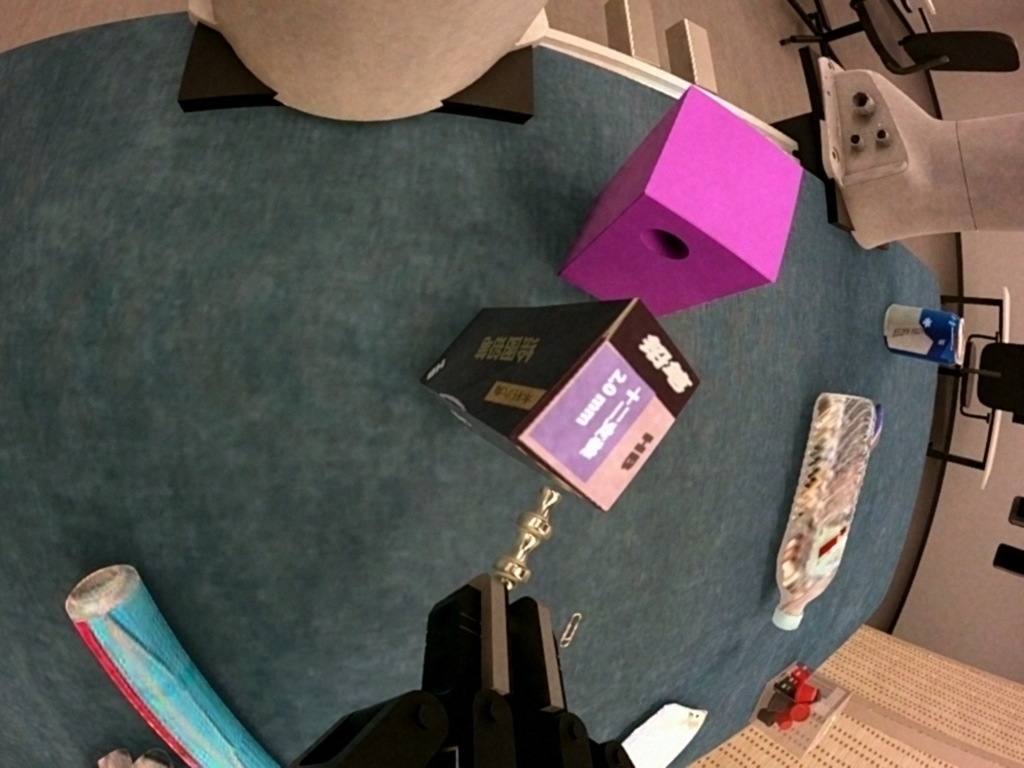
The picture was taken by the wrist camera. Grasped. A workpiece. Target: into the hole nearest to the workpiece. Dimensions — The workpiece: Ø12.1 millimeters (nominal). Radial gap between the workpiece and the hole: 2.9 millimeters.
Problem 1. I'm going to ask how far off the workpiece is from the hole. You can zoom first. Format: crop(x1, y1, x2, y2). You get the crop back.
crop(330, 40, 890, 600)
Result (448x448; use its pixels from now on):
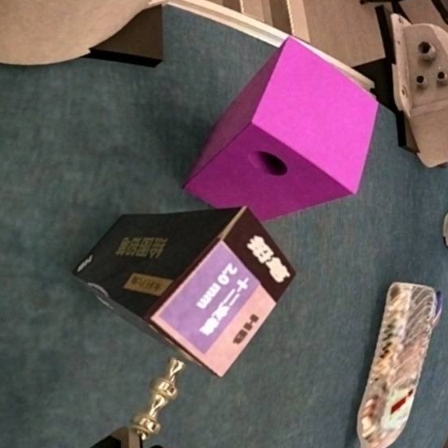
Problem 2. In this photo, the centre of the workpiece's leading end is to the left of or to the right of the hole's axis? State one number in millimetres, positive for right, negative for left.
0
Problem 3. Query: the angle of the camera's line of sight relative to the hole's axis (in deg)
61.7°
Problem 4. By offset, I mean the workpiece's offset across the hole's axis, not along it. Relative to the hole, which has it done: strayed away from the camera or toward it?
away
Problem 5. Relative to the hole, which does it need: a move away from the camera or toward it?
toward
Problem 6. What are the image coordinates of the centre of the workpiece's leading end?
[178, 359]
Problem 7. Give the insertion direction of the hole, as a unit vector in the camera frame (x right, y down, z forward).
[0.44, -0.90, 0.06]
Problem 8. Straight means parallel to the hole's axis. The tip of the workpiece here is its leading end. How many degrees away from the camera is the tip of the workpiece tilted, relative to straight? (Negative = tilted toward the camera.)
22.3°
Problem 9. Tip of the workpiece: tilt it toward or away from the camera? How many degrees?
Toward, 22.3°
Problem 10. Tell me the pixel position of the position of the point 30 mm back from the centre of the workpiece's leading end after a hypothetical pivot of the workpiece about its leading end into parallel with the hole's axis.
[145, 422]
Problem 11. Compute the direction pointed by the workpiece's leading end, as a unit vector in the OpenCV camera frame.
[0.46, -0.78, 0.43]
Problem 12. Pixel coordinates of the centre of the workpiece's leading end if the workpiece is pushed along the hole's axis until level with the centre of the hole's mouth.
[264, 169]
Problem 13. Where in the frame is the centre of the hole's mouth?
[267, 163]
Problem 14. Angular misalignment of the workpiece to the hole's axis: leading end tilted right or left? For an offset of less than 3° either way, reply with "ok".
ok
